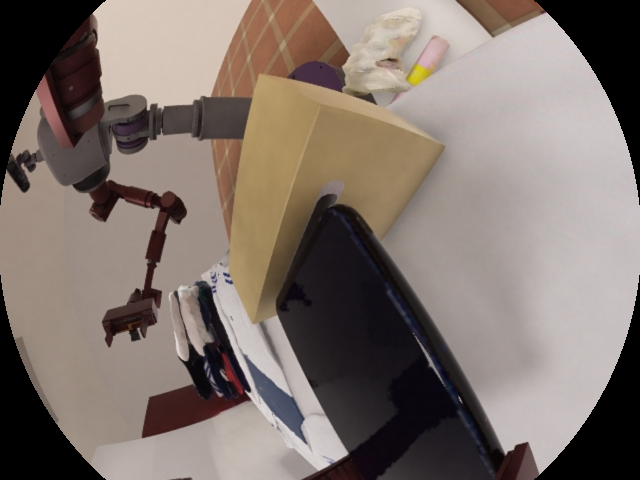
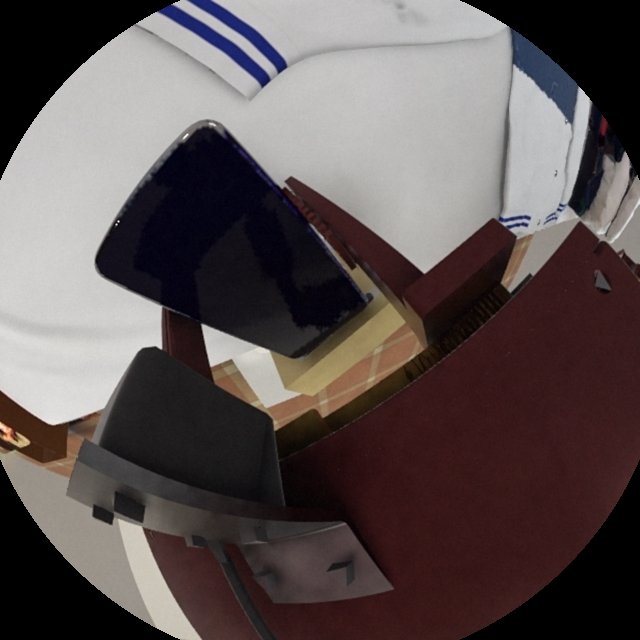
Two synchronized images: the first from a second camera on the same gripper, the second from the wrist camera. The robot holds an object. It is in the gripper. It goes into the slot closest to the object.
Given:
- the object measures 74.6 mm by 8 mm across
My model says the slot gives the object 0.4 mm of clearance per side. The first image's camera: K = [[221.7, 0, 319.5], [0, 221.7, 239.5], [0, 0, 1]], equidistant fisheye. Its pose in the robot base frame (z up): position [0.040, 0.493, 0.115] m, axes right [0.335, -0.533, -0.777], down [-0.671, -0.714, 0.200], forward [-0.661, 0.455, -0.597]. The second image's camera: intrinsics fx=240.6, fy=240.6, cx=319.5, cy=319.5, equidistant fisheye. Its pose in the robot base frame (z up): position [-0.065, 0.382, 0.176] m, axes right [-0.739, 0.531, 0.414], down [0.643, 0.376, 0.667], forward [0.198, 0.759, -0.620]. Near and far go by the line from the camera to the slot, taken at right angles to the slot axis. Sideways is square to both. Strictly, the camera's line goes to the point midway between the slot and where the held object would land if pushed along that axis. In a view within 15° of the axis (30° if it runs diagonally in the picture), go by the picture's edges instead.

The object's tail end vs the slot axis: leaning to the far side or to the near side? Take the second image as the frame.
Near side
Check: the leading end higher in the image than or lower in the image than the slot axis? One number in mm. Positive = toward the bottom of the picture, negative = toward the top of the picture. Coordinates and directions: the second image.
5.8
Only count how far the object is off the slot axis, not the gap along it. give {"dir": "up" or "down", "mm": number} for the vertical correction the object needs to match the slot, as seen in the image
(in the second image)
{"dir": "up", "mm": 5.8}
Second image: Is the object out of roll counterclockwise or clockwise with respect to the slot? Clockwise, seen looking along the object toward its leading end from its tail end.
Clockwise
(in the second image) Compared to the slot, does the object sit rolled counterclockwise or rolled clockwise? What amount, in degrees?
2° clockwise
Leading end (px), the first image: (299, 262)
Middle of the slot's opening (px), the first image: (299, 262)
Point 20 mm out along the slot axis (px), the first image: (323, 299)
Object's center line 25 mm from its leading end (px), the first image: (326, 316)
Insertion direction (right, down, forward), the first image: [-0.53, -0.71, 0.45]
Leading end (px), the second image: (331, 331)
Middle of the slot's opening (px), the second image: (335, 325)
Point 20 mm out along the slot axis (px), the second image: (322, 315)
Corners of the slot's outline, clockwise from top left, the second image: (299, 350), (369, 291), (375, 297), (303, 358)
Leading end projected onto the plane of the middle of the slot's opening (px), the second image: (333, 332)
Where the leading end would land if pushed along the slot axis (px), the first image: (295, 257)
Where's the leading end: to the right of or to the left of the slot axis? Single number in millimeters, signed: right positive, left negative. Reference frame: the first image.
-0.2
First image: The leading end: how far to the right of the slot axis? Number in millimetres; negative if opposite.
-0.2
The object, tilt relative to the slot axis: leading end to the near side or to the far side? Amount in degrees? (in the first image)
1° to the far side
